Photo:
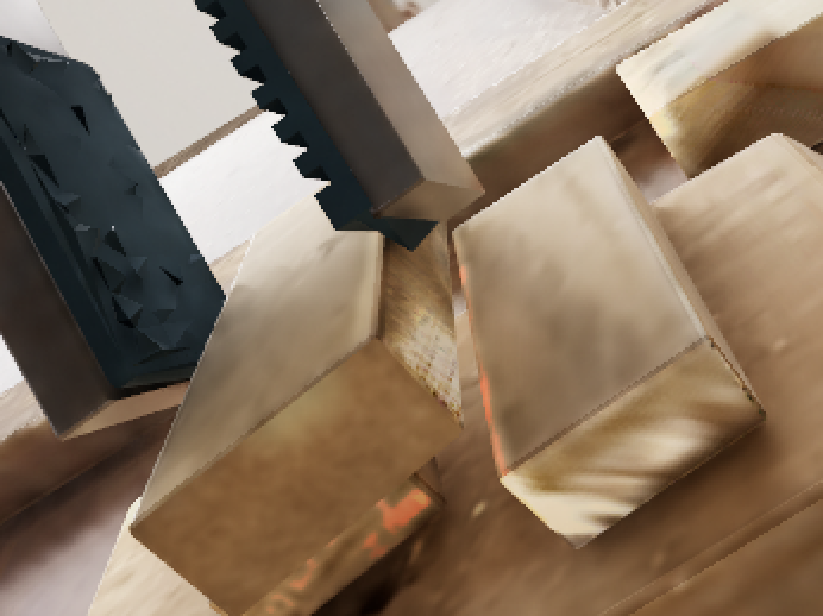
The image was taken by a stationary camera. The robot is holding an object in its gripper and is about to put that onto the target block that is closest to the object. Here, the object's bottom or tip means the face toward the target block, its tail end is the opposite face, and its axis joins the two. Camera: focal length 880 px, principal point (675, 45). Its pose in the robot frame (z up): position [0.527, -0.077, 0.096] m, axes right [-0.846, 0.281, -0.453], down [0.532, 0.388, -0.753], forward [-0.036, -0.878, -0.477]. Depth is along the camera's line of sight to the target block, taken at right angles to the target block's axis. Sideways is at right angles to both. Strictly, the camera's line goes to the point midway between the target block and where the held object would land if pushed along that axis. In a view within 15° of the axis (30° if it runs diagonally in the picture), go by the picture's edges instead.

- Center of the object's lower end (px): (371, 356)
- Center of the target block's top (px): (557, 273)
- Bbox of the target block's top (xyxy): [449, 129, 713, 489]
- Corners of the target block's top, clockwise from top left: (449, 229), (600, 129), (713, 337), (493, 489)
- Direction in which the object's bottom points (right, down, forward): [0.52, 0.79, 0.34]
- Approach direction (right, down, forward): [0.45, 0.75, 0.48]
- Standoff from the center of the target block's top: 6 mm
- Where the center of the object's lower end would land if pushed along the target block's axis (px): (402, 385)
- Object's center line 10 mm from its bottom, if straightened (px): (312, 300)
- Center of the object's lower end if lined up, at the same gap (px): (531, 242)
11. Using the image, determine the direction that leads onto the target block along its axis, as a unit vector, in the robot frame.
[0.00, 0.00, -1.00]
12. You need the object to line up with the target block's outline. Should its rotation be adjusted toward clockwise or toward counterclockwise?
It should be adjusted toward clockwise.
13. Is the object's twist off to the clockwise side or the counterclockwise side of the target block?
counterclockwise
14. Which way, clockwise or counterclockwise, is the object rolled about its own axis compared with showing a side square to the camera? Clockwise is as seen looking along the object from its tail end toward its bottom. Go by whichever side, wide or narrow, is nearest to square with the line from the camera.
Clockwise
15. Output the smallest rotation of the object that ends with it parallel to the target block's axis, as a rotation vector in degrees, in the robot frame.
[-9, -2, 0]
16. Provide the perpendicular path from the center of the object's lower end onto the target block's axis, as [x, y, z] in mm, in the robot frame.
[-21.1, -2.0, 0.0]
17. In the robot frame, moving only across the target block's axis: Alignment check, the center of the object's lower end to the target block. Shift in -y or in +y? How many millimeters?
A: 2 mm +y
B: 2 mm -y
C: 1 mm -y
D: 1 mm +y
B
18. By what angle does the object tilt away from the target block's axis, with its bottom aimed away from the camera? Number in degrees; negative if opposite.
-9
